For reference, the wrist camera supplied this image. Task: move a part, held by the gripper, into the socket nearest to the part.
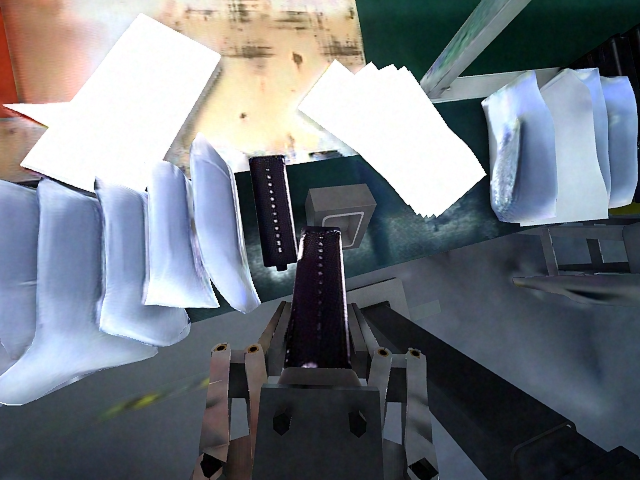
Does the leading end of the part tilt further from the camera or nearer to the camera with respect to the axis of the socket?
Further

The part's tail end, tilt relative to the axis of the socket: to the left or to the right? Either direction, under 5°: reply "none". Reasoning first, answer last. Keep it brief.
Leading end at (320, 245)
50 mm back along its center line: (319, 276)
If it were straight, that would be at (328, 279)
The difference has a component of 7.3 px to the left
At about 0.83 px/mm, that's 7.3 / 0.83 = 8.8 mm
Its tail end leans asin(8.8 / 50) = 10° that way, so its leading end points to the right
Answer: Left
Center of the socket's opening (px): (339, 233)
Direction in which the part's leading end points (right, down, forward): [0.02, -0.71, 0.71]
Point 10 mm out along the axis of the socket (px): (341, 238)
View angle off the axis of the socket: 56°
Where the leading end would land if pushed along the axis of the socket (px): (318, 237)
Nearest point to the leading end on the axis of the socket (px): (342, 240)
